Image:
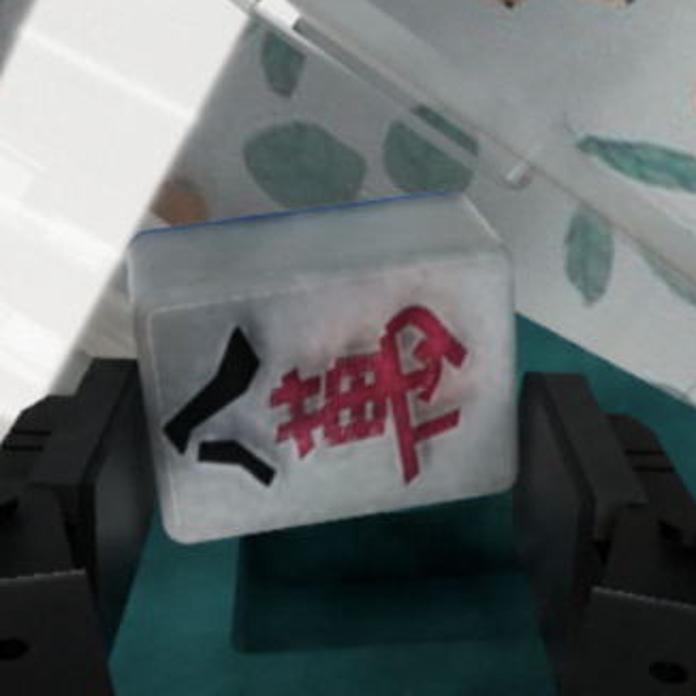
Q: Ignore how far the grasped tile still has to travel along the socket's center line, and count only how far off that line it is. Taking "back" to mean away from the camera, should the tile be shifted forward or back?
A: forward

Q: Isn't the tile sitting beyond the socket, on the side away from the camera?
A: Yes

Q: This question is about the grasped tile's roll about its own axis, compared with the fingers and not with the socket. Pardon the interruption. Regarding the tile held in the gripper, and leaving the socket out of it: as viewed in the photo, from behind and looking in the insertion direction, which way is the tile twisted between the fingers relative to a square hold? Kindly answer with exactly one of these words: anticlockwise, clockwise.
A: anticlockwise

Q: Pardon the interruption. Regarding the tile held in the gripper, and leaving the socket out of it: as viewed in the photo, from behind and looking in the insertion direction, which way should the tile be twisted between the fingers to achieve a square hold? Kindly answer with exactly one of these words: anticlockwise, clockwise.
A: clockwise

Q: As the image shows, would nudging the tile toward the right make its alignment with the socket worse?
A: No

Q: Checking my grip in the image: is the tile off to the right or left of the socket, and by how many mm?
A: Left, 10.4 mm

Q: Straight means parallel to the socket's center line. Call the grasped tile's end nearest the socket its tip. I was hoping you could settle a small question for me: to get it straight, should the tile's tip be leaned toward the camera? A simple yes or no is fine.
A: No

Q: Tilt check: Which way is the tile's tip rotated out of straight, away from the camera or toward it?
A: The tip is rotated 2° toward the camera.

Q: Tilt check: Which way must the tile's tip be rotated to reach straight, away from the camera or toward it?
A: The tip must be rotated 2° away from the camera.

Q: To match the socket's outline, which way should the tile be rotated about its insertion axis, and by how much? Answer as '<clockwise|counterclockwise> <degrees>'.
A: clockwise 9

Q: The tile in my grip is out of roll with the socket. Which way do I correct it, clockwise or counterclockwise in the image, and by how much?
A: Clockwise, by 9°.
